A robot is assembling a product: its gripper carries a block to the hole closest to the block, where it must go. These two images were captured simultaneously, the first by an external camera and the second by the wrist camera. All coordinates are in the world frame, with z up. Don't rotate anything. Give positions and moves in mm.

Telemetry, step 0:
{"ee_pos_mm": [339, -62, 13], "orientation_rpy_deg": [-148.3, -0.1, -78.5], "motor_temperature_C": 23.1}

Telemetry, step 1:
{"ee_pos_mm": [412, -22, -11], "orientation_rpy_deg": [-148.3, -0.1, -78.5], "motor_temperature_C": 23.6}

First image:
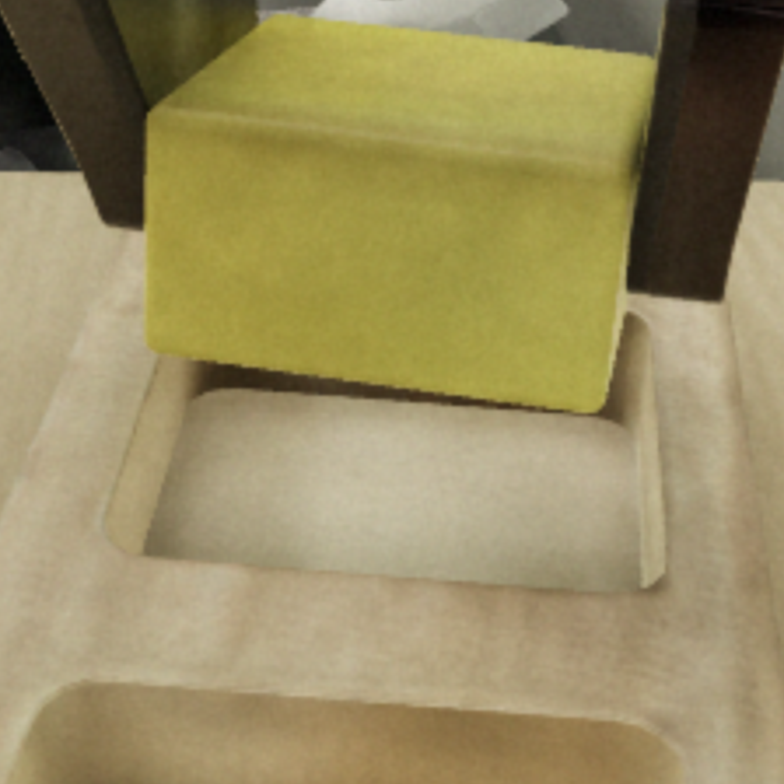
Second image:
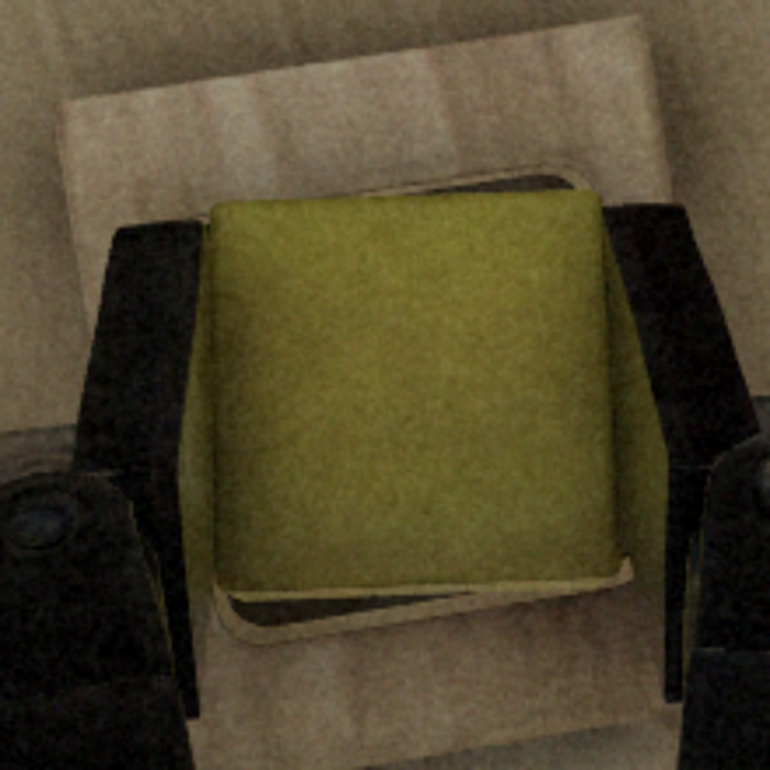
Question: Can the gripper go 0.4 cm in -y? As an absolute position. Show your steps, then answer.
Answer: Now at [412, -22, -11]
Move by [0, -4, 0]
x: 412 + 0 = 412
y: -22 - 4 = -26
z: -11 + 0 = -11
=> [412, -26, -11]

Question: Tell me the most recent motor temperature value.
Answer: 23.6 C
